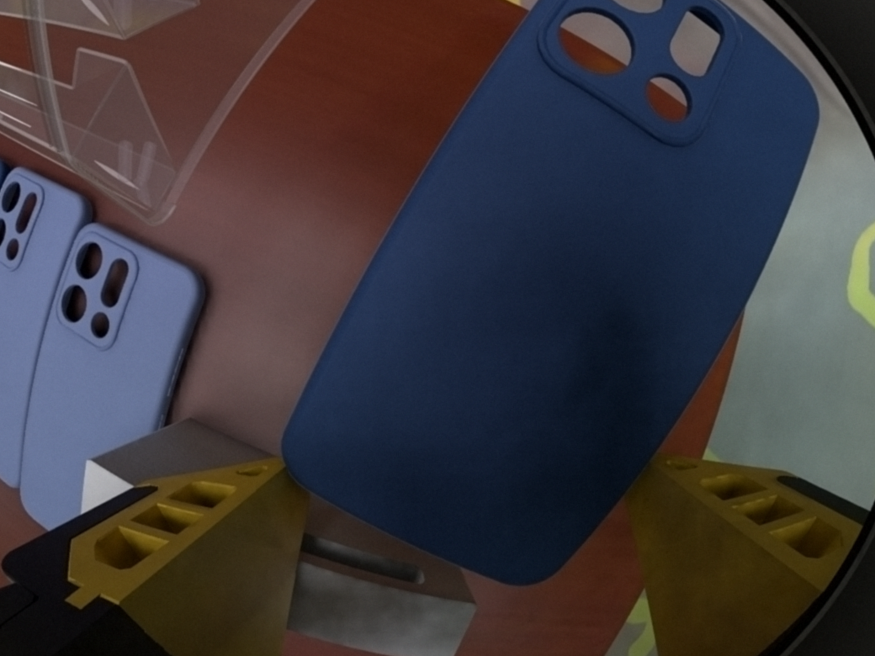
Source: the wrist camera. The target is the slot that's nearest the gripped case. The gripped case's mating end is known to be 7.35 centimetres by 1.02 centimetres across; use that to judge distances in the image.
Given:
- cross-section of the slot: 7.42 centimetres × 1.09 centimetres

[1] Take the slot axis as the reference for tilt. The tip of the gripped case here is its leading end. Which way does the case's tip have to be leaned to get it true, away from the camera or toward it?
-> Toward
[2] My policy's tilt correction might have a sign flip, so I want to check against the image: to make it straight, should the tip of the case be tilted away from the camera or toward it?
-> The tip should be tilted toward the camera.
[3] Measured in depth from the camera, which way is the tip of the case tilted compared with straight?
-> Away from the camera
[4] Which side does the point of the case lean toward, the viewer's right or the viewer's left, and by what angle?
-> The viewer's left, 10°
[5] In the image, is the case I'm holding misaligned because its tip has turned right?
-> No
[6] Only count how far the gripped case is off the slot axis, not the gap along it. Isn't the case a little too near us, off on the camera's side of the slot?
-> Yes
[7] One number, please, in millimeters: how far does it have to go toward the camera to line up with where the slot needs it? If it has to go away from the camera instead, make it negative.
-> -8 mm
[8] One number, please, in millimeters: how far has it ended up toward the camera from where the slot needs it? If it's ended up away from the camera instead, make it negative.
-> +8 mm
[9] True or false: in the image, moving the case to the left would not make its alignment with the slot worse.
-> True
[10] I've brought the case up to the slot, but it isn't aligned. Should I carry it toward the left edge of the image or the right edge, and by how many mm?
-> The left edge, 27 mm
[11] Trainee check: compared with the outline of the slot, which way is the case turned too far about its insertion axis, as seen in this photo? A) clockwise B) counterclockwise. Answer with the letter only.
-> A
